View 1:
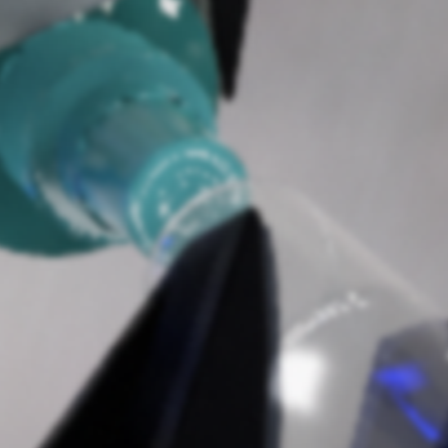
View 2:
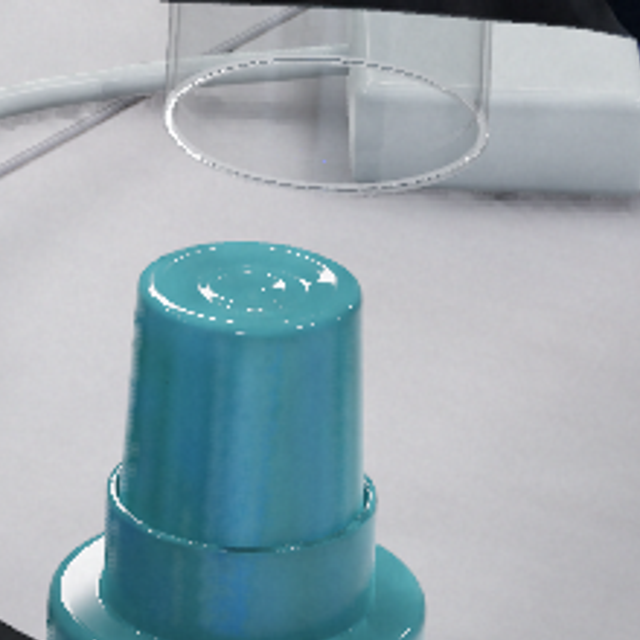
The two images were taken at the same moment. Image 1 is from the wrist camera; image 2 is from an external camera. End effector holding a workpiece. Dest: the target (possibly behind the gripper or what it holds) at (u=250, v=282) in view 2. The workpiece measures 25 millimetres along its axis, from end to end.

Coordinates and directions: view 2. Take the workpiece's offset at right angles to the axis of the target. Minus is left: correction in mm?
-4 mm
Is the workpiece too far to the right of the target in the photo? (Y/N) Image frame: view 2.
Y
